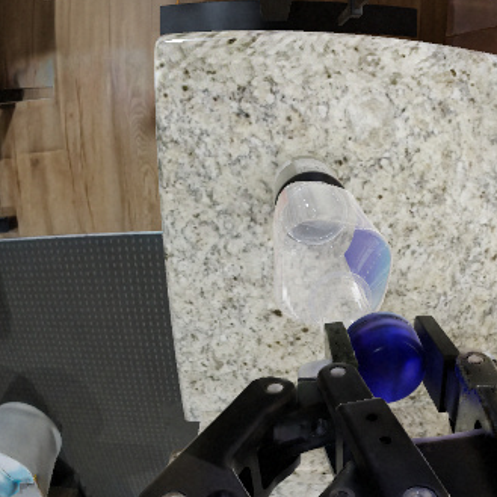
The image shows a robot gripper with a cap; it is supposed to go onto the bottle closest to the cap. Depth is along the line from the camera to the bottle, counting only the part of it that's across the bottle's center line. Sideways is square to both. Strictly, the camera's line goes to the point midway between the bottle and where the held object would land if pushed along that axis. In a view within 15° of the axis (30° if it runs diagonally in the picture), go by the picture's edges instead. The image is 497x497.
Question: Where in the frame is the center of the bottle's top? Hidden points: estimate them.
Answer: [346, 321]
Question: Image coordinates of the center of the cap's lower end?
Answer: [378, 345]
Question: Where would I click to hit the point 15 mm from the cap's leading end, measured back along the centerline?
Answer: [386, 367]
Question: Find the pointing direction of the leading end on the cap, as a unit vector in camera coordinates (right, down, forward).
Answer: [-0.05, -0.46, 0.89]
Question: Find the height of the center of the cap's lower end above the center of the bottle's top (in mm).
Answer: 34.3
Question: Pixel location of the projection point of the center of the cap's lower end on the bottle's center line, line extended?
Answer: [359, 363]
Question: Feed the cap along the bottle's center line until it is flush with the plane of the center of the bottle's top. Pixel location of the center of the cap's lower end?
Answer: [362, 305]
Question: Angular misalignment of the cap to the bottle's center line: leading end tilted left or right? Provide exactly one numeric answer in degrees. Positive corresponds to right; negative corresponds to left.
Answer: 0
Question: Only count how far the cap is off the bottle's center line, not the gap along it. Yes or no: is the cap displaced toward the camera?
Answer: Yes
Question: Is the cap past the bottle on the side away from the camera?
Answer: No
